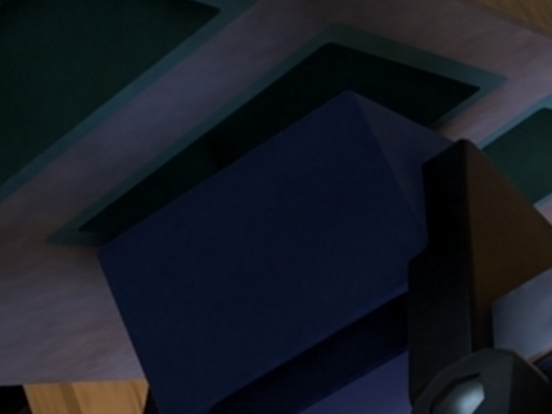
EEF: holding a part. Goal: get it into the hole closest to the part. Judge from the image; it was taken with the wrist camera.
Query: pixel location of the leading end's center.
(286, 194)
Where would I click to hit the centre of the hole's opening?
(287, 156)
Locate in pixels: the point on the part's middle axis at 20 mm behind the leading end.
(367, 364)
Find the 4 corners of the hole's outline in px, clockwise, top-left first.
(74, 230), (327, 41), (482, 88), (256, 245)
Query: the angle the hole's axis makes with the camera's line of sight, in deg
70 degrees
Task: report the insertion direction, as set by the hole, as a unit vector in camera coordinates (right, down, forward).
[-0.41, -0.82, 0.41]
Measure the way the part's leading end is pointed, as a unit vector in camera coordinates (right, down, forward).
[-0.39, -0.82, 0.41]
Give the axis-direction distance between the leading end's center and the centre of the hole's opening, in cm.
0.14 cm
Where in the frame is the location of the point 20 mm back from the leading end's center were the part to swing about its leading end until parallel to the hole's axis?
(369, 363)
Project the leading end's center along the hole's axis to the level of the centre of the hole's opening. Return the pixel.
(281, 182)
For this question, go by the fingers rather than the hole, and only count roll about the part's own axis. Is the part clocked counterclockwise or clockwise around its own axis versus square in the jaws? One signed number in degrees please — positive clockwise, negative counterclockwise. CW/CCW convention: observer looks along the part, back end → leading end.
+6
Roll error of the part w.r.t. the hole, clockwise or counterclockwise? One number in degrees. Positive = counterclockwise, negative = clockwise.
-7
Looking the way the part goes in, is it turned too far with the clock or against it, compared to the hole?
With it
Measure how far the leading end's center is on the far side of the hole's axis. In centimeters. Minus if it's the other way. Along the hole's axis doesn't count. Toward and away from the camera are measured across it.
+0.63
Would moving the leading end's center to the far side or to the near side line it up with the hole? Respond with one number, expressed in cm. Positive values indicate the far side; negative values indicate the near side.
-0.63
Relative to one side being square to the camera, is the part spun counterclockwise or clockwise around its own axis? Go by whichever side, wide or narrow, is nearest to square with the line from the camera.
counterclockwise
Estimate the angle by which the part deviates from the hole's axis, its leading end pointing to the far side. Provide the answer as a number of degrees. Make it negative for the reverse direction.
0
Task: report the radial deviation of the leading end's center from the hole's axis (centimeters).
0.66 cm
